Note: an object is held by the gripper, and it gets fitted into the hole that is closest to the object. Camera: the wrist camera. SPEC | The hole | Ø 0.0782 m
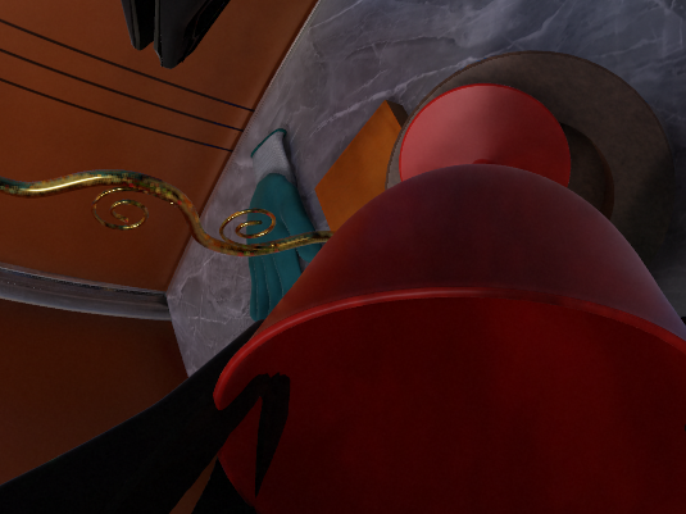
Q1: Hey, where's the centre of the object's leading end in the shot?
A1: [484, 167]
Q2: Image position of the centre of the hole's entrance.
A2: [533, 200]
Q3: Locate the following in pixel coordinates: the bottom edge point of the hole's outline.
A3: [531, 274]
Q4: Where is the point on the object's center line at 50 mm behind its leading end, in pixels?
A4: [483, 212]
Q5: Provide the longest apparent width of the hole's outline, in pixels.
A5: 165 px
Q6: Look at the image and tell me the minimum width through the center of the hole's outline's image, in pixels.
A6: 154 px
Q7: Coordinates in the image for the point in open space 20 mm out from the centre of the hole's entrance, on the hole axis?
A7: [537, 213]
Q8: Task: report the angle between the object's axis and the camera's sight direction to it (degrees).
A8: 19°
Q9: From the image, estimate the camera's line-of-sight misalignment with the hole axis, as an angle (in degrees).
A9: 17°
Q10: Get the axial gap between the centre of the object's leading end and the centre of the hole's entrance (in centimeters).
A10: 1.48 cm
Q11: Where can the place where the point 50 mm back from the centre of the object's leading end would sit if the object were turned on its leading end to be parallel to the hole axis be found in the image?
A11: [484, 199]
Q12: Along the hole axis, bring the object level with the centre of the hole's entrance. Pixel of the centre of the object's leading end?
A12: [484, 160]
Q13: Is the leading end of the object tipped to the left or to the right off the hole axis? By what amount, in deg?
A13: 0°
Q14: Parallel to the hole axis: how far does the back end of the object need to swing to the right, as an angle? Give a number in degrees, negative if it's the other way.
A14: 0
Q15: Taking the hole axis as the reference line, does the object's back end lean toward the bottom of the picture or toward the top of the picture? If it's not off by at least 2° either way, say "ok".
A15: down
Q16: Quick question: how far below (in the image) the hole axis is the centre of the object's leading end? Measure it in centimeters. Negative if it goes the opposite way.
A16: -1.97
